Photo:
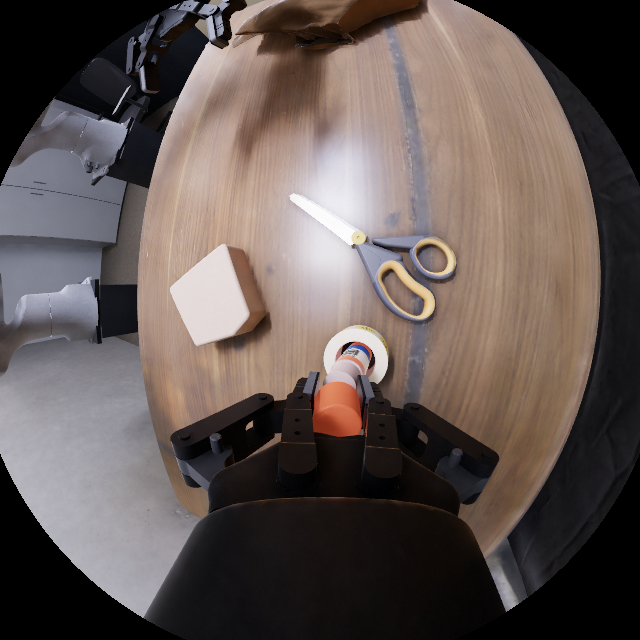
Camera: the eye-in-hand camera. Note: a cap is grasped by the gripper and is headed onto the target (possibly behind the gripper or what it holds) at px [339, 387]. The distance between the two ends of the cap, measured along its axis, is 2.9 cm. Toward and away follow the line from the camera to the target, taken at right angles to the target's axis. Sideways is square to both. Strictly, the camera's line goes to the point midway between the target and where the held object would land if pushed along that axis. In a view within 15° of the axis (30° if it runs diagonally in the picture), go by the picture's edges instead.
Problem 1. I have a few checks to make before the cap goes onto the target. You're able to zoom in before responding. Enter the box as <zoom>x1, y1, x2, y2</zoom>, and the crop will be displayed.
<zoom>290, 360, 390, 460</zoom>
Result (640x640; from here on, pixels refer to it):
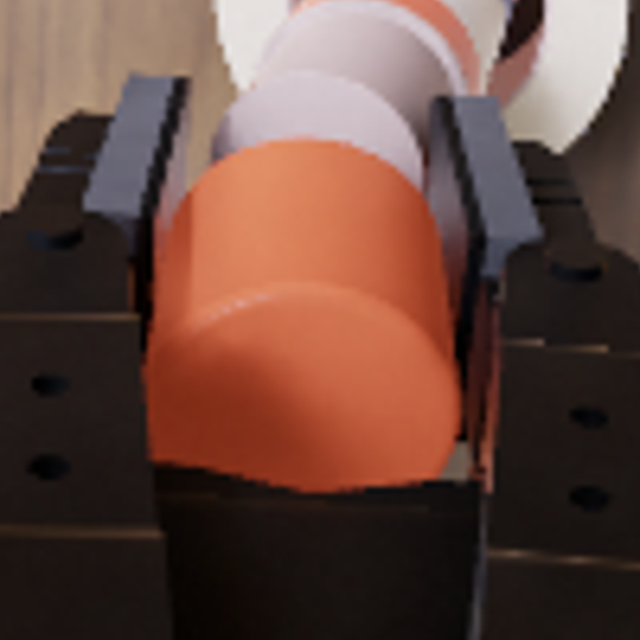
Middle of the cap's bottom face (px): (303, 259)
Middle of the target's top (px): (314, 178)
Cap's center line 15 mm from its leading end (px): (301, 339)
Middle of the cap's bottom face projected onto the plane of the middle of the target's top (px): (333, 204)
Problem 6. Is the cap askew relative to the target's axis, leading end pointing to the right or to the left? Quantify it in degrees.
13 degrees left
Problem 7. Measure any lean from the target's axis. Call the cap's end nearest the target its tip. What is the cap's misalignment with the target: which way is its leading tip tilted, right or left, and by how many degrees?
Left, 13 degrees
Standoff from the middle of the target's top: 14.3 mm
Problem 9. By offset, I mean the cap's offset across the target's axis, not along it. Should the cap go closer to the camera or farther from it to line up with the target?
Closer
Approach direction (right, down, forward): [0.29, -0.10, 0.95]
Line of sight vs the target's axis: 25 degrees
